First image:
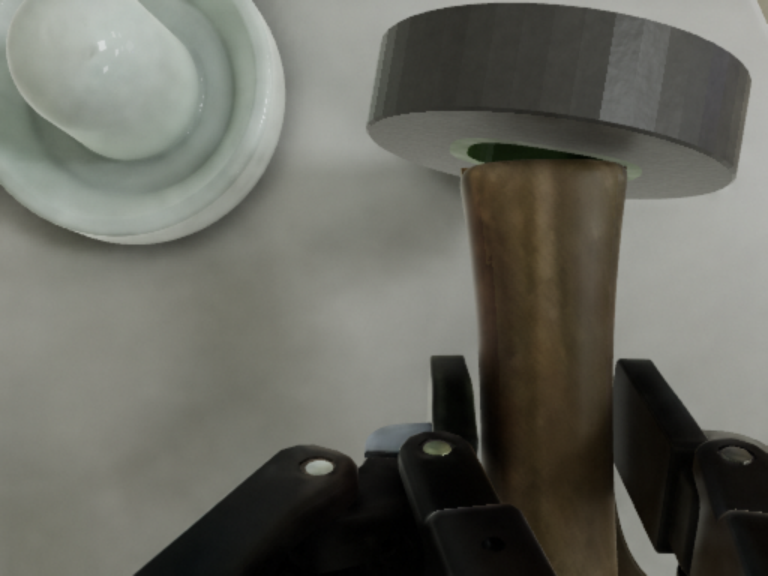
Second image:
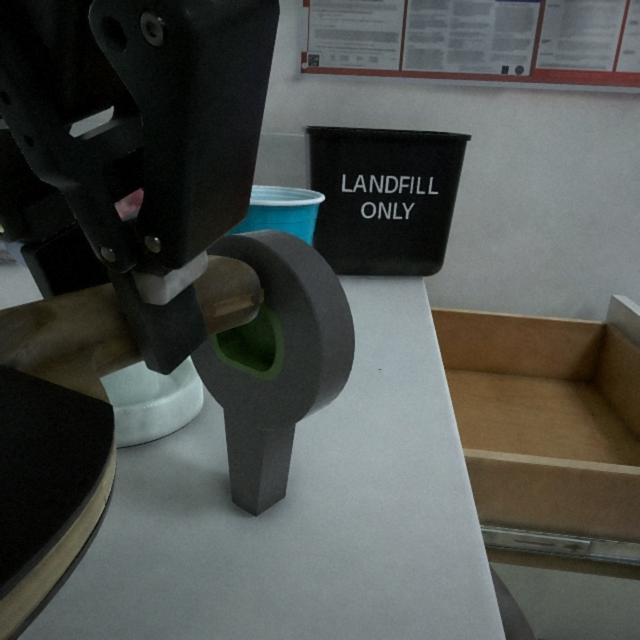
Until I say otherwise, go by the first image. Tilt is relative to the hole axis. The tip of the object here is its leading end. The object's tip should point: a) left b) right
b
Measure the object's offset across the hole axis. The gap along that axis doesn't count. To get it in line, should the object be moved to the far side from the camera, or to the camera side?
To the far side from the camera, 21.3 mm.
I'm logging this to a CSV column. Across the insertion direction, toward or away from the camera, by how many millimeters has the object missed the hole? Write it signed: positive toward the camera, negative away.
21.3
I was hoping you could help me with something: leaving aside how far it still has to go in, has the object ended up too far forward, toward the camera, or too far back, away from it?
forward
